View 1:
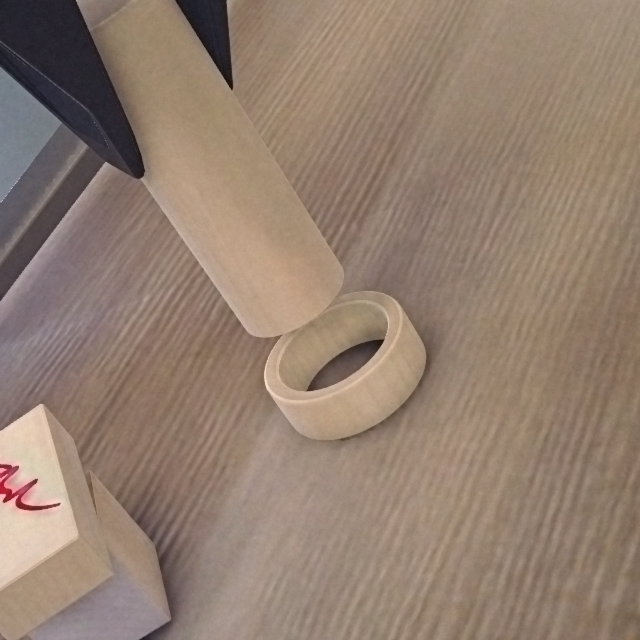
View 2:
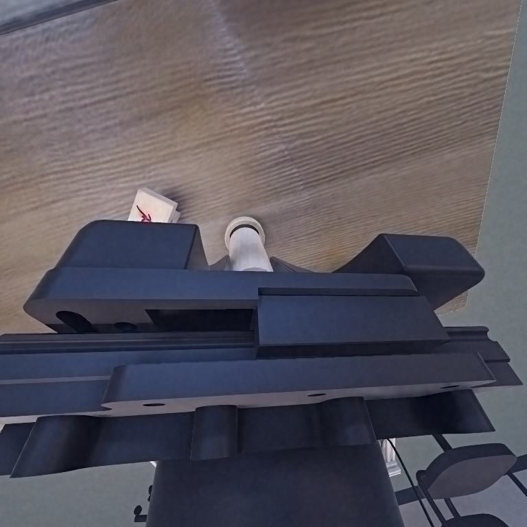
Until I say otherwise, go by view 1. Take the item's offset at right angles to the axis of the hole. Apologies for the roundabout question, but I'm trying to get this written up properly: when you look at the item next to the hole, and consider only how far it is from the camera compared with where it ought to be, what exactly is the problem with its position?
It's too far from the camera

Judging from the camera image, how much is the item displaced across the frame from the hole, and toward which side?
1.5 mm toward the left

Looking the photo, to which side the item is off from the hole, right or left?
Left
